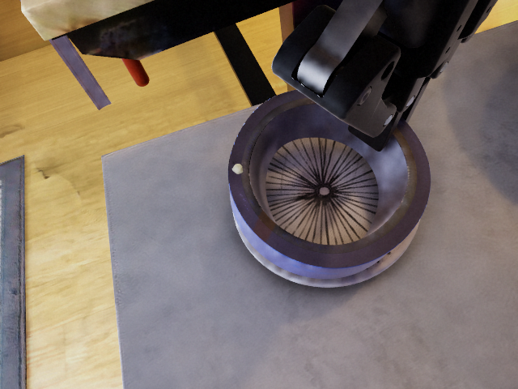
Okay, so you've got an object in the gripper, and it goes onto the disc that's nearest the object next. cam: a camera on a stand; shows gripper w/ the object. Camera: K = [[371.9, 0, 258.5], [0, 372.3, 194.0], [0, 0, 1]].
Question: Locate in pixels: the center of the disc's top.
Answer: (323, 191)
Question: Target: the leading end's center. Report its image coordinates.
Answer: (318, 186)
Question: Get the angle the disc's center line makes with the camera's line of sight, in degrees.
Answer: 29°
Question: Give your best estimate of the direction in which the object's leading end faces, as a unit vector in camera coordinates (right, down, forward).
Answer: [0.04, 0.37, 0.93]
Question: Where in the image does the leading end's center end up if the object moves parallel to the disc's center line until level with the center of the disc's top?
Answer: (318, 194)
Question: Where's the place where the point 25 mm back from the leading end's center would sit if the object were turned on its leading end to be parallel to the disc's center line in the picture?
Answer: (318, 160)
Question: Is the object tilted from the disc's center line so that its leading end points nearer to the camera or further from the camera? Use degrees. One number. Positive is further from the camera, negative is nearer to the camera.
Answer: 7
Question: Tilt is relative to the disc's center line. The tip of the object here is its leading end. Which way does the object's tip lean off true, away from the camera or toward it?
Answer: Away
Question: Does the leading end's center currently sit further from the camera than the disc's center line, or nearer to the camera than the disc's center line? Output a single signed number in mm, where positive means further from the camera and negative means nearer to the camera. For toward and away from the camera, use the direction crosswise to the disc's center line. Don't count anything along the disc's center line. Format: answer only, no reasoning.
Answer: -1.7
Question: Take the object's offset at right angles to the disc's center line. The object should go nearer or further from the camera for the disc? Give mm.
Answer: Further, 1.7 mm.
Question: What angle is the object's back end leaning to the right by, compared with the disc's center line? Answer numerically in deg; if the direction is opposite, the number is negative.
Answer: 6
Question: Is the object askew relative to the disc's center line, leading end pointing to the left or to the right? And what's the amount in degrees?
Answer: Left, 6°
